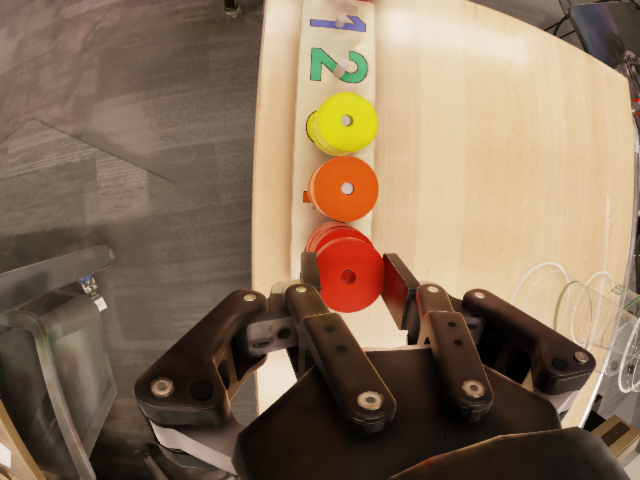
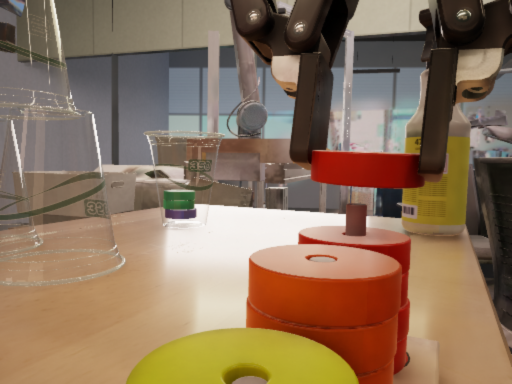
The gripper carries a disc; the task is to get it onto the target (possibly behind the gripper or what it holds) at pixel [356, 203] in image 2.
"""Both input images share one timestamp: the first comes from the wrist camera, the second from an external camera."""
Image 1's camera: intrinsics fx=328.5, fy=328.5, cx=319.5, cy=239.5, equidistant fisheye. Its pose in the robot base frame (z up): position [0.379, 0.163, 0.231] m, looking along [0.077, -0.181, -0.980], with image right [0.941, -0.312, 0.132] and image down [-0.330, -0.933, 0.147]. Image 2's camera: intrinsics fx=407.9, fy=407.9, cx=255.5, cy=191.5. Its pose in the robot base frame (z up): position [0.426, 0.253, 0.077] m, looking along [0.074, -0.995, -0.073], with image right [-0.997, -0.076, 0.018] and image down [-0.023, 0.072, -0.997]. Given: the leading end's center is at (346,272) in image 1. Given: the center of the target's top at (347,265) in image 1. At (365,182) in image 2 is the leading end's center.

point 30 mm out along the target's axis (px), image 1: (361,280)
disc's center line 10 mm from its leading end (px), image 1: (349,277)
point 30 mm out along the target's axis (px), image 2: (359,113)
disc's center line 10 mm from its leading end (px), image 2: (367,152)
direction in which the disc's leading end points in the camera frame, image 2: [-0.04, 0.99, 0.12]
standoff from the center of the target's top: 7.2 mm
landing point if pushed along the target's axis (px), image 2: (364,203)
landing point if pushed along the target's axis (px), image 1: (343,269)
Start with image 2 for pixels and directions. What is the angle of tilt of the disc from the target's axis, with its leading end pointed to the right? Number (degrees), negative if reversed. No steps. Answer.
-1.7
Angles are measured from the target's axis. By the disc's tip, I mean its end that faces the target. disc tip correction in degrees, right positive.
1.7
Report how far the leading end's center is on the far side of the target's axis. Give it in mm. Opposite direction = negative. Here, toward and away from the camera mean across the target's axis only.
1.7
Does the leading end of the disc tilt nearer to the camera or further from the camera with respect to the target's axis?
further
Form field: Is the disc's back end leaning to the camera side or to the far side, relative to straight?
The back end leans 2.1° to the camera side.
